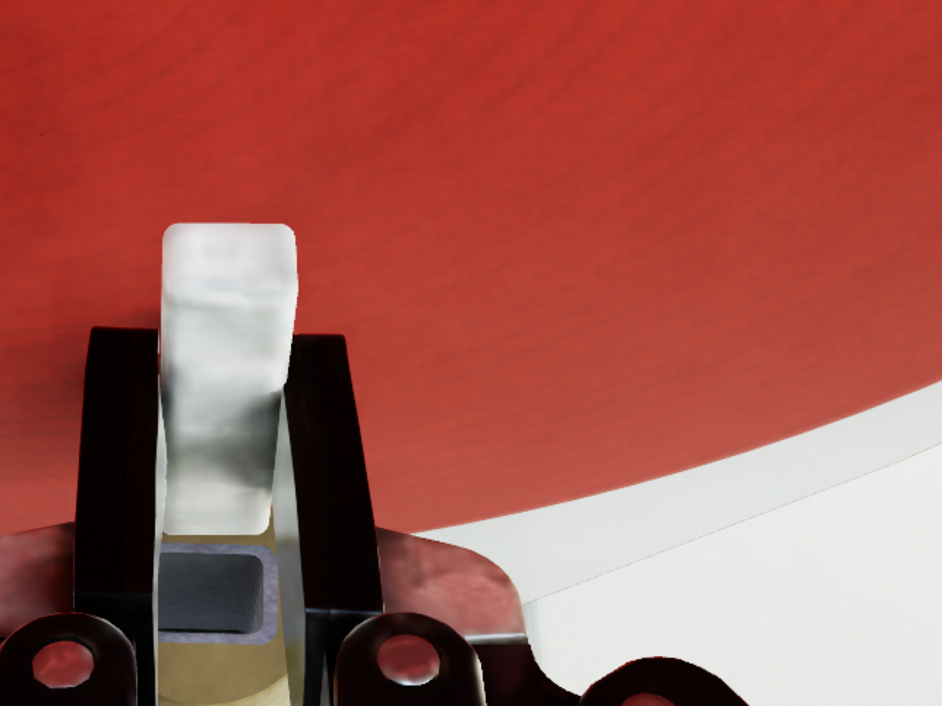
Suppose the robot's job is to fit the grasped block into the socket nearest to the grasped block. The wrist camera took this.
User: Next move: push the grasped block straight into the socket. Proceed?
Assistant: No. Swing the grasped block's rear end 5° towards the camera, pivoting on its leading end. Shift the grasped block 0.0032 m towards the camera. Then slide it straight in.

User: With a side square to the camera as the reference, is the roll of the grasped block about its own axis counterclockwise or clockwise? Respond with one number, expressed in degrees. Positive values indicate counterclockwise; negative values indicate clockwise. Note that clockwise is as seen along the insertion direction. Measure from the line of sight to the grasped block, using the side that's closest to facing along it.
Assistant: 5

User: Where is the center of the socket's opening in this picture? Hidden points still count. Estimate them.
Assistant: (206, 592)

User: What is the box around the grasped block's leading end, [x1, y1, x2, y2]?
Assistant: [158, 471, 268, 540]

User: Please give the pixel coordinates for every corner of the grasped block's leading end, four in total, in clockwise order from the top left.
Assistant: (158, 472), (265, 471), (268, 539), (158, 540)

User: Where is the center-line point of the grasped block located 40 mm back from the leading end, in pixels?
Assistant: (227, 302)

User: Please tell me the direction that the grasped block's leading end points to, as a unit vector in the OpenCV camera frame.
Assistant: [-0.05, 0.55, 0.83]

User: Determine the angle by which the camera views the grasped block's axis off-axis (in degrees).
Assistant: 28°

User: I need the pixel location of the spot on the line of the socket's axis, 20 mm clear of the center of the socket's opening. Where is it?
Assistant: (213, 528)

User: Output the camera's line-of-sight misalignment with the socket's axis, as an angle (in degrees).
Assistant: 20°

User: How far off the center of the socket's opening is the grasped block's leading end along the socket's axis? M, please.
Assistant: 0.0186 m

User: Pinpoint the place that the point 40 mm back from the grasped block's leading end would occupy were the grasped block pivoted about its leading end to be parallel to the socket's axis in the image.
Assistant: (230, 333)

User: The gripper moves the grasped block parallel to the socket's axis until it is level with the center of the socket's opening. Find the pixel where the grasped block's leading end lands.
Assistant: (206, 566)
